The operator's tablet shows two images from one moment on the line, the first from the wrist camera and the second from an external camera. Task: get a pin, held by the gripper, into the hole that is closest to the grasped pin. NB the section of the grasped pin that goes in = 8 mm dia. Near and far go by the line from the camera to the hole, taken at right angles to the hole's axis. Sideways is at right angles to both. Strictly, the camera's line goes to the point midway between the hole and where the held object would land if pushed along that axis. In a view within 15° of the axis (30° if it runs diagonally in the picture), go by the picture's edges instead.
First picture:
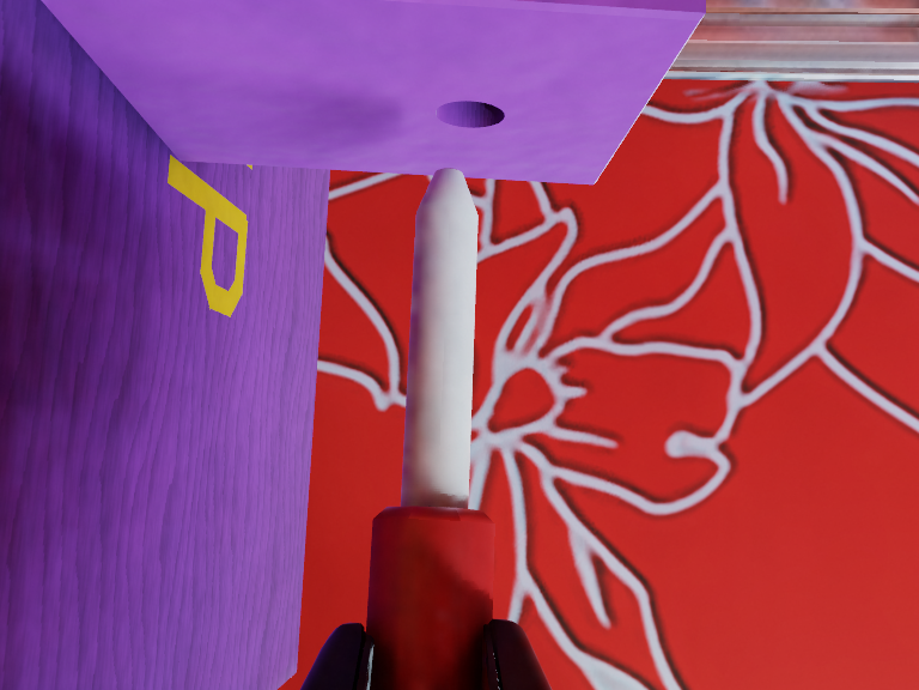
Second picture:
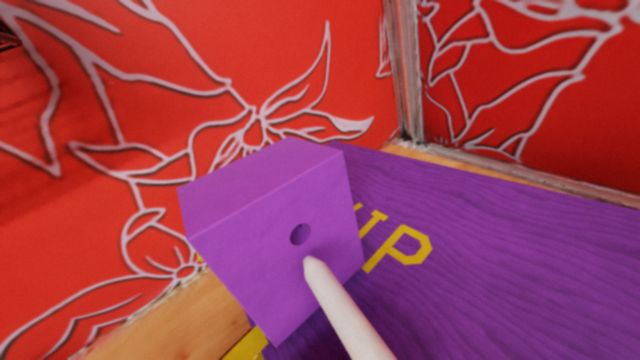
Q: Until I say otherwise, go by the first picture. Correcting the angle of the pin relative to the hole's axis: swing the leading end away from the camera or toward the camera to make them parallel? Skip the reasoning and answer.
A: Toward
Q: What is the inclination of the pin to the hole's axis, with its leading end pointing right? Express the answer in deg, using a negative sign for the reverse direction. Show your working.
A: Leading end at (448,172)
50 mm back along its center line: (431,570)
If it were straight, that would be at (429,565)
The difference has a component of 3.3 px right
At about 8.35 px/mm, that's 3.3 / 8.35 = 0.4 mm
Its tail end leans asin(0.4 / 50) = 0° that way
Answer: 0
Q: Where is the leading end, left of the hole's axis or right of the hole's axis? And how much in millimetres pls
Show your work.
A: Leading end at (448,172), hole at (469,114)
Gap along the axis ≈ 9.5 mm
Pushed straight in, it lands at (452,102)
Its miss has a component of 18.1 px left
Scale that way ≈ 7.48 px/mm
Offset = 18.1 / 7.48 = 2.4 mm
Answer: Left, 2.4 mm
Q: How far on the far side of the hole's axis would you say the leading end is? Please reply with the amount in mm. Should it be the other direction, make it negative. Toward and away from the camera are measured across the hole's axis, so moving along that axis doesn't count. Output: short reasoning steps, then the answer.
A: The first picture: leading end at (448,172), hole at (469,114)
The second picture: leading end at (307,259), hole at (300,234)
Let g be the gap along the axis, d the offset away from the first picture's camera, and s the offset to the right in the first picture
s ≈ -2.4 mm
In the first picture it looks 7.4 mm out along the axis: 0.93 g + 0.37 d = 7.4
In the second picture it looks 4.6 mm across the axis (down is positive): -0.96 d - 0.28 s = 4.6
Solving: g = 9.6 mm, d = -4.1 mm
Answer: -4.1
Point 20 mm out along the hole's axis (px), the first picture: (463,259)
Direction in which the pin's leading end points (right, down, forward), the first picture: [0.04, -0.97, 0.24]
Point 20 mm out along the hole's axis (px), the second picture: (334,265)
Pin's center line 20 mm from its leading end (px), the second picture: (340,308)
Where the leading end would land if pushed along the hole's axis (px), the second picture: (294,245)
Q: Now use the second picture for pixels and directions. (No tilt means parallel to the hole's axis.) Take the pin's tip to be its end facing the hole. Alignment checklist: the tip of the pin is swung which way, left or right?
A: right
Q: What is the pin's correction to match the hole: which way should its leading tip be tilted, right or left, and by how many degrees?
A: Left, 7 degrees
